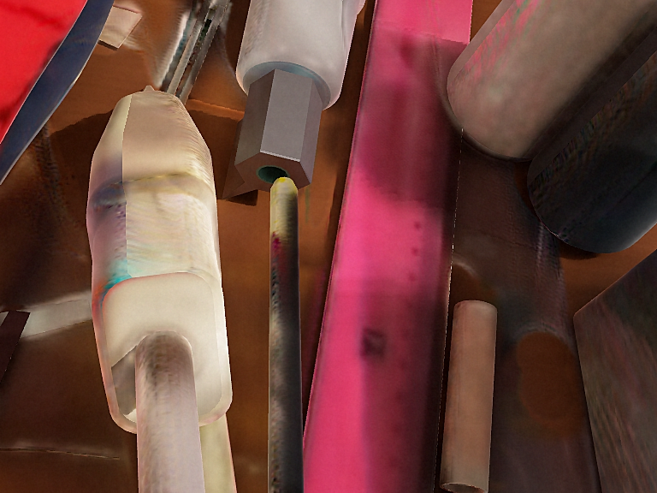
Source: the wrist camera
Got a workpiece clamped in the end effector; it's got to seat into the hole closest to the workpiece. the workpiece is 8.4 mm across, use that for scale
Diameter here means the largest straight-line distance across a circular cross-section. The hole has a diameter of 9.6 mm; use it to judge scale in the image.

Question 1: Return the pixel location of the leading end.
(283, 183)
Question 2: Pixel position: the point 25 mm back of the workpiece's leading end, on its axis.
(284, 249)
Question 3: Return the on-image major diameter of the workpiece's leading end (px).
23
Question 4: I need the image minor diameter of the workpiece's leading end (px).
15
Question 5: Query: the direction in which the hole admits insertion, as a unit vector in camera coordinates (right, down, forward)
[0.11, -0.88, 0.47]
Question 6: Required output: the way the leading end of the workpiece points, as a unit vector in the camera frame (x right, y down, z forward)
[-0.04, -0.80, 0.60]
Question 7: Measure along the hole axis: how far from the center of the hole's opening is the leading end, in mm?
8 mm
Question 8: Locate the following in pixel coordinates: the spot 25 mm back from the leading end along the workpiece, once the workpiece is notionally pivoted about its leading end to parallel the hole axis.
(272, 256)
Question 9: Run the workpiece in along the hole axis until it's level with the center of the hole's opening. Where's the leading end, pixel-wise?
(287, 162)
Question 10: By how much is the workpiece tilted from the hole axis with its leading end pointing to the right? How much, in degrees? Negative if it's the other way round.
-7.0
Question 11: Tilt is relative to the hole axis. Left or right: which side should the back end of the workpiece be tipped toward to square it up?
Left
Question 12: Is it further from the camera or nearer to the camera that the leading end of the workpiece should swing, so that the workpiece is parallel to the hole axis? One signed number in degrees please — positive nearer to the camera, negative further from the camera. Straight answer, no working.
9.6
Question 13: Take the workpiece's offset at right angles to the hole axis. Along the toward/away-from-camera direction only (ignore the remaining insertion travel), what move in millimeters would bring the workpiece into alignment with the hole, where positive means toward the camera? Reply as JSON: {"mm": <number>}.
{"mm": -9}
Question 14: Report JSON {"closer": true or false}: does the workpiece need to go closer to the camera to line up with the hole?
{"closer": false}
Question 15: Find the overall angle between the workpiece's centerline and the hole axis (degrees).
11.9
